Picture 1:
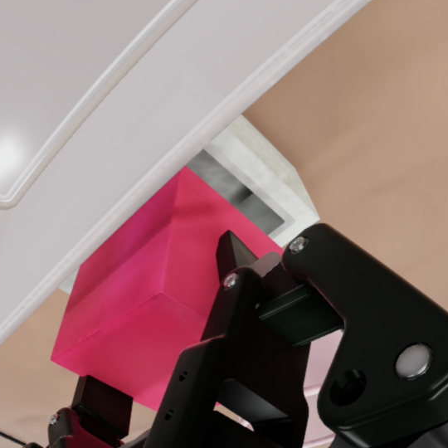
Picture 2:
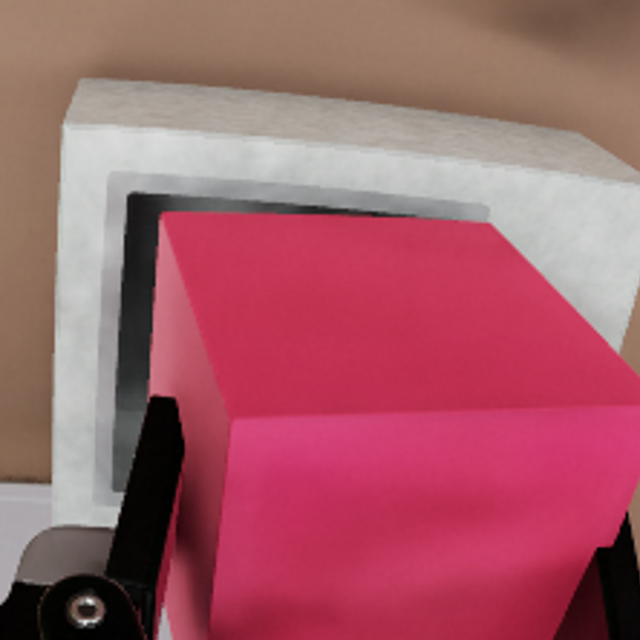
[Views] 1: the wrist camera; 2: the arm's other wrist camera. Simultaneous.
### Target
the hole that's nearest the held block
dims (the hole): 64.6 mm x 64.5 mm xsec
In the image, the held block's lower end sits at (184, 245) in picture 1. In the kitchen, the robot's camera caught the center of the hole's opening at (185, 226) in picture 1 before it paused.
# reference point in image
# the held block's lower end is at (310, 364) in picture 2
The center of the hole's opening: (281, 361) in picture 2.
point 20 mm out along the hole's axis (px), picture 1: (188, 257)
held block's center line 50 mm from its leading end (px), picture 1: (173, 343)
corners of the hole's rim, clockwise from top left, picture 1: (82, 230), (184, 132), (285, 221), (185, 295)
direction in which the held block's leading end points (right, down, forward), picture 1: [0.05, -0.64, 0.76]
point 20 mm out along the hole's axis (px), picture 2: (295, 412)
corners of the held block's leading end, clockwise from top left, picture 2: (160, 210), (491, 220), (426, 485), (142, 500)
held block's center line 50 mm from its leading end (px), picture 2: (396, 538)
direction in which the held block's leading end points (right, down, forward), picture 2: [-0.22, -0.57, 0.79]
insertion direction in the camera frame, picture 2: [-0.11, -0.51, 0.85]
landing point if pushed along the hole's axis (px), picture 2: (305, 348)
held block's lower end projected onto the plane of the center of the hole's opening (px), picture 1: (183, 235)

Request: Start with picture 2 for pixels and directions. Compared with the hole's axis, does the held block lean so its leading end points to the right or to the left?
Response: left

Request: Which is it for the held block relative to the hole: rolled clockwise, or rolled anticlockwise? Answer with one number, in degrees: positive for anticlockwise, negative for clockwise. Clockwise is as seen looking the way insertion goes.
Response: +0.9

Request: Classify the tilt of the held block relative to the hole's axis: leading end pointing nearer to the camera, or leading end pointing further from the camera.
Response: nearer

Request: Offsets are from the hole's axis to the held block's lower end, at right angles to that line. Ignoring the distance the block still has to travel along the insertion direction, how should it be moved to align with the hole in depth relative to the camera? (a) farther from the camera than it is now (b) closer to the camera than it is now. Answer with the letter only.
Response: a

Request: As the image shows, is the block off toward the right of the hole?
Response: Yes

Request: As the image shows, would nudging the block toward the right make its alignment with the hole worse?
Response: Yes

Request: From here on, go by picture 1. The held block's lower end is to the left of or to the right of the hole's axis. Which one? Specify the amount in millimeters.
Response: left, 1 mm
